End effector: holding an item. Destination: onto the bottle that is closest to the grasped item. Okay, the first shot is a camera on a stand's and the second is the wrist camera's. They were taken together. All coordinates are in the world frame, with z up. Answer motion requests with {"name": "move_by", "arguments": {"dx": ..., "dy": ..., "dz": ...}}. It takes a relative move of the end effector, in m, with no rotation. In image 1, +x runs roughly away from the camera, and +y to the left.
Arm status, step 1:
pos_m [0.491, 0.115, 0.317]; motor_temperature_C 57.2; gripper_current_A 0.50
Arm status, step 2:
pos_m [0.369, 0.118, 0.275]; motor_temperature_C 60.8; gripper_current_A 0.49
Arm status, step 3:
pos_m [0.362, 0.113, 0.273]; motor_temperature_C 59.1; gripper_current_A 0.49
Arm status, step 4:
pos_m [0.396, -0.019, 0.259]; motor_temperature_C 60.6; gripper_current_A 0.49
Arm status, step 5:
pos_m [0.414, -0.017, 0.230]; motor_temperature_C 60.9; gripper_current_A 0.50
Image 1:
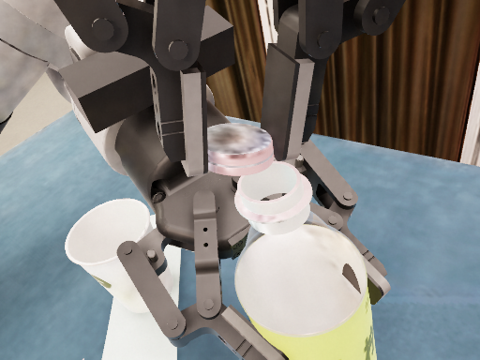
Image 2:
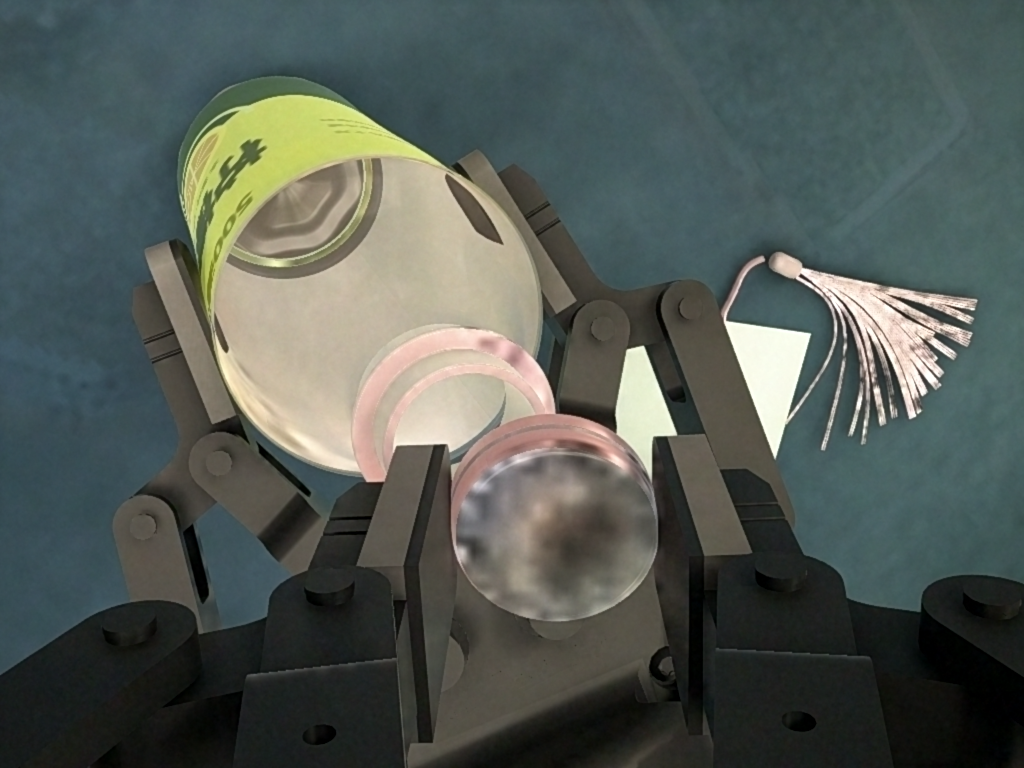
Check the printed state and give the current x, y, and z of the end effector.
[0.414, -0.017, 0.230]

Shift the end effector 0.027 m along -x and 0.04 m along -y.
{"name": "move_by", "arguments": {"dx": -0.027, "dy": -0.040, "dz": 0.000}}

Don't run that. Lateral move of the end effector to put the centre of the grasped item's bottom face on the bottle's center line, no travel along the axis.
{"name": "move_by", "arguments": {"dx": -0.002, "dy": -0.010, "dz": 0.000}}

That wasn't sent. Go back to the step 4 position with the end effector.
{"name": "move_by", "arguments": {"dx": -0.018, "dy": -0.002, "dz": 0.029}}
